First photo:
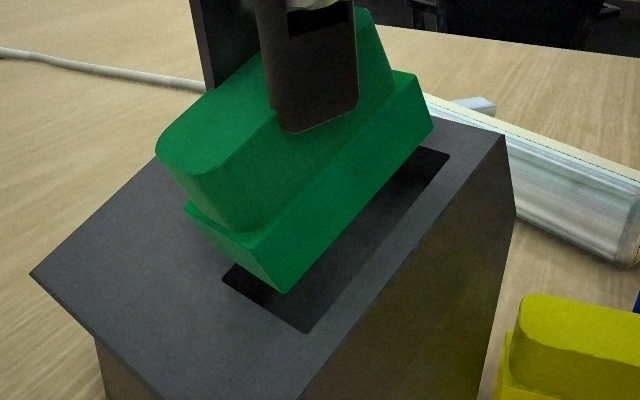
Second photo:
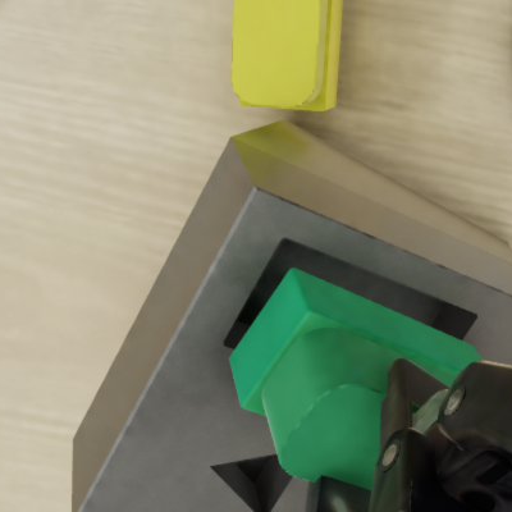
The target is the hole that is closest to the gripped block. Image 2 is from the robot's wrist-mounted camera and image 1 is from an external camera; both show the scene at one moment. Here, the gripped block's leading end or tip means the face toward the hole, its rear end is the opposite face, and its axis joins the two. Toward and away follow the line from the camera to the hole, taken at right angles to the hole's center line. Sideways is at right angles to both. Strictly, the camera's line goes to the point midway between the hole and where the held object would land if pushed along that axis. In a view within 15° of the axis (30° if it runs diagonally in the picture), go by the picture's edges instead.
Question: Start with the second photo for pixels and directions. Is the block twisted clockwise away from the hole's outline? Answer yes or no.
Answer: Yes
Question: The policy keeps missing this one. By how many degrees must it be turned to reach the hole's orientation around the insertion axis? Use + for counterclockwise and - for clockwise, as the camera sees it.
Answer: 3°
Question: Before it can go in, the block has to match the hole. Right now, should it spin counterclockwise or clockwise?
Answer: counterclockwise
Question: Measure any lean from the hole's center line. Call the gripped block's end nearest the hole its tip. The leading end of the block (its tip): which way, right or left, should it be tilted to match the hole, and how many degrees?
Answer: Left, 2°
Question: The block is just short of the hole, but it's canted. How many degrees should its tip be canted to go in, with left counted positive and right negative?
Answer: +2°
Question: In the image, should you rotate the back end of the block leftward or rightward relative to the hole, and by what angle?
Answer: Rightward, 2°
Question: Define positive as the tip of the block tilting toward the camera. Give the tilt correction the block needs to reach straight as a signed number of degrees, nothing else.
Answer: -3
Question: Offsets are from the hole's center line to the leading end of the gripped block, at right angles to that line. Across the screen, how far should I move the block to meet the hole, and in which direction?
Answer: 3 mm to the right
